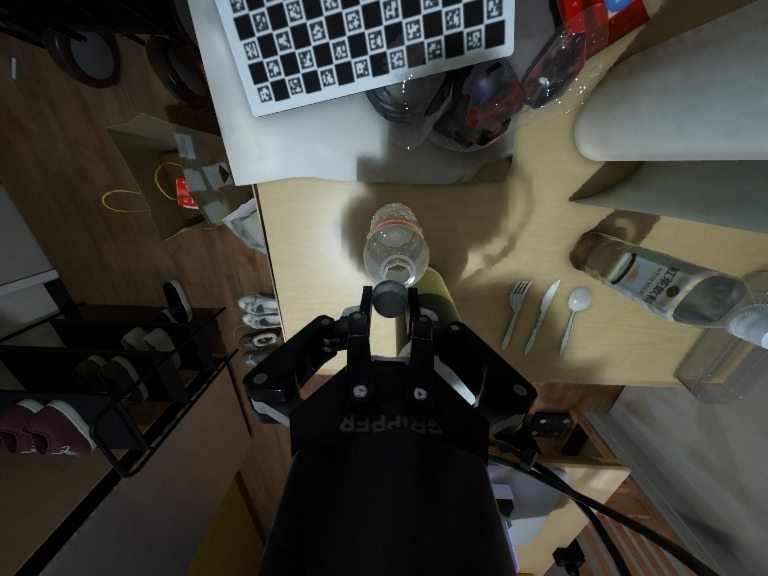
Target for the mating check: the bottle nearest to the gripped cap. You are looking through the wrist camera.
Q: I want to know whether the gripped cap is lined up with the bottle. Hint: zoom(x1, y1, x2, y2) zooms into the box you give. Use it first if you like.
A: zoom(340, 230, 440, 330)
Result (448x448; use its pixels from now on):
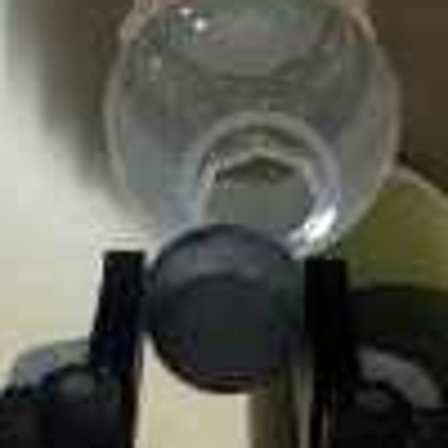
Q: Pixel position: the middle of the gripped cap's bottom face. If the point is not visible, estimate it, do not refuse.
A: [225, 298]
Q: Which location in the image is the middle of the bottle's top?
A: [260, 209]
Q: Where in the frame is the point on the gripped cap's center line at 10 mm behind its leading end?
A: [225, 330]
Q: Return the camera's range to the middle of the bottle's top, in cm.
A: 20.6 cm
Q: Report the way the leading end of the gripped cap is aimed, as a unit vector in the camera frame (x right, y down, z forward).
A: [0.03, -0.51, 0.86]
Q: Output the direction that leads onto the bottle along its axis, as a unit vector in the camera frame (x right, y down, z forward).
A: [0.02, -0.44, 0.90]
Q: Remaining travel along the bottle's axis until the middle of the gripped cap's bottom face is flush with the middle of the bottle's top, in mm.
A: 15 mm
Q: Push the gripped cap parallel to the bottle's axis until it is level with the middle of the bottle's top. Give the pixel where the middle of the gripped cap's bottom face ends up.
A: [225, 259]
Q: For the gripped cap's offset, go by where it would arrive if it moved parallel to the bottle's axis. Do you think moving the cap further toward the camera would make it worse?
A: No
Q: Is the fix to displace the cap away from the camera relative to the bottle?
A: No
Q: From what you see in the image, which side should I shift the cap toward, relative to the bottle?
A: The right
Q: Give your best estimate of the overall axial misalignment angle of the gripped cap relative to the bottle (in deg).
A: 4°
